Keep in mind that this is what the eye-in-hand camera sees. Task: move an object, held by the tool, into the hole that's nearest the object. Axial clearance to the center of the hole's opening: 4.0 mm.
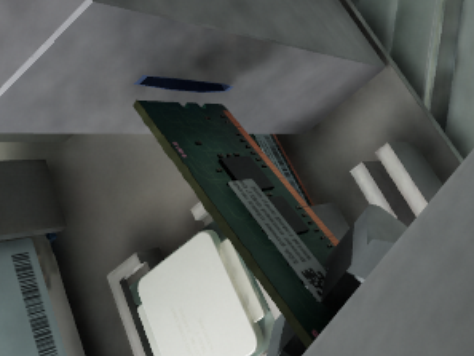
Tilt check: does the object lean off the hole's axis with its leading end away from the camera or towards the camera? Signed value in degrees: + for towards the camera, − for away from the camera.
-8

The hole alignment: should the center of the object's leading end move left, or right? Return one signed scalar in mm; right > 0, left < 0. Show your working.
Leading end at (181, 104), hole at (188, 85)
Gap along the axis ≈ 4.0 mm
Pushed straight in, it lands at (174, 90)
Its miss has a component of 13.9 px left
Scale that way ≈ 4.24 px/mm
Offset = 13.9 / 4.24 = 3.3 mm
Answer: 3.3

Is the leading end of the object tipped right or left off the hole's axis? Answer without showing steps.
Left

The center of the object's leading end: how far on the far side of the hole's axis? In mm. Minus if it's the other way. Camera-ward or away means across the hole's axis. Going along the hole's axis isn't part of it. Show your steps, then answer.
Leading end at (181, 104), hole at (188, 85)
Gap along the axis ≈ 4.0 mm
Pushed straight in, it lands at (174, 90)
Its miss has a component of 1.9 px towards the camera
Scale that way ≈ 1.75 px/mm
Offset = 1.9 / 1.75 = 1.1 mm
Answer: -1.1

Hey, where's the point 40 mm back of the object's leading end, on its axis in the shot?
(286, 238)

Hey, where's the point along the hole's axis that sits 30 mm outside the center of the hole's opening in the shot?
(243, 197)

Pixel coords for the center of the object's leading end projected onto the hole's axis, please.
(194, 99)
